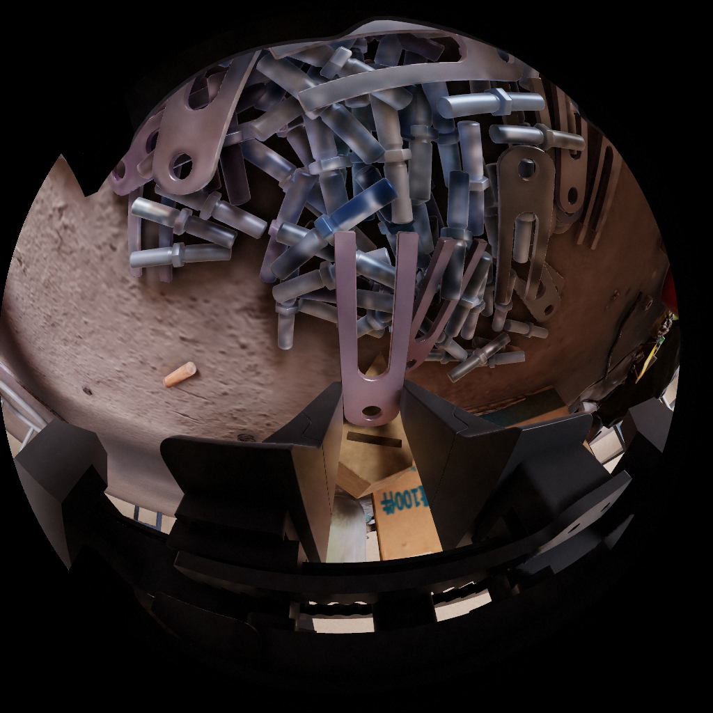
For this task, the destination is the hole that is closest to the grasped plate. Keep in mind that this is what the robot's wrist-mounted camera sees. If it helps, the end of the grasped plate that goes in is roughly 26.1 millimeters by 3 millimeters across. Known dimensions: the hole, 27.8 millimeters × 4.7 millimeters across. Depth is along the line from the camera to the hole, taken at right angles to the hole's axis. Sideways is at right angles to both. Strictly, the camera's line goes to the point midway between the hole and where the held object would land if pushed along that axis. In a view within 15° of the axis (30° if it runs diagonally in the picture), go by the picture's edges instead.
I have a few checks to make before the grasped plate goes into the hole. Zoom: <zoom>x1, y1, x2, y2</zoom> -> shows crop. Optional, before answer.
<zoom>260, 200, 540, 480</zoom>
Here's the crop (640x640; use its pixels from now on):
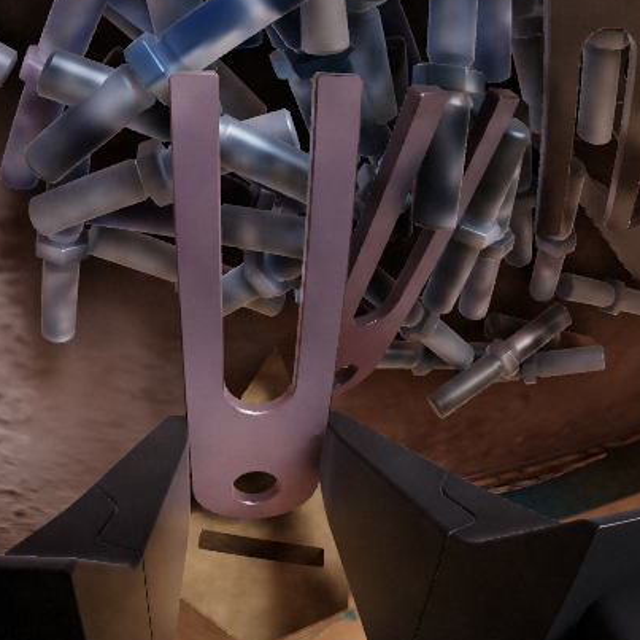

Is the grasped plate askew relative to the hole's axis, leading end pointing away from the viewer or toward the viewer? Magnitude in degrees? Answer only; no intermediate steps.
7° toward

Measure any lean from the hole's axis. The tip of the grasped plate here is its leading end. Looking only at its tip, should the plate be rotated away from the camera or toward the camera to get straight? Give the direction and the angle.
Away from the camera, 7°

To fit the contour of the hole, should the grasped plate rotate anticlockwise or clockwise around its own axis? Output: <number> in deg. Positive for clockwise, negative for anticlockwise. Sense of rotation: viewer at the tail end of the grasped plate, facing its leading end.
+7

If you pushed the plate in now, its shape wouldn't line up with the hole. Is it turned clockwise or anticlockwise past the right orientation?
It's turned anticlockwise past it.

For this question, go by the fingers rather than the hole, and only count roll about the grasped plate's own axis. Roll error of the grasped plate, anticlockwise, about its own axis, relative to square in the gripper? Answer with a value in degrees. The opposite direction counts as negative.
-1

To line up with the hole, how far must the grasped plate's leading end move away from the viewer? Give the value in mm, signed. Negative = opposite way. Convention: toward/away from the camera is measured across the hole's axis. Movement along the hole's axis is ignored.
-4.7

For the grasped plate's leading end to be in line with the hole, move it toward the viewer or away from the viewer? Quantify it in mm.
4.7 mm toward

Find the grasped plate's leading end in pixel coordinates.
(253, 514)

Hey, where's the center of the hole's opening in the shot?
(262, 549)

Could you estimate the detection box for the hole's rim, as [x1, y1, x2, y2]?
[197, 528, 324, 567]

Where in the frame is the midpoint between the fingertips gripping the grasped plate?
(242, 438)

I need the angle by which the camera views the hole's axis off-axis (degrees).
28

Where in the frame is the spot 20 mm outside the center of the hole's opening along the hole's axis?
(287, 506)

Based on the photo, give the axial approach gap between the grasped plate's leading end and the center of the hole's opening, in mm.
3.6

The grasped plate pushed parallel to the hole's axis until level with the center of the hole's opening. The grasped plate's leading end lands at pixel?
(250, 521)
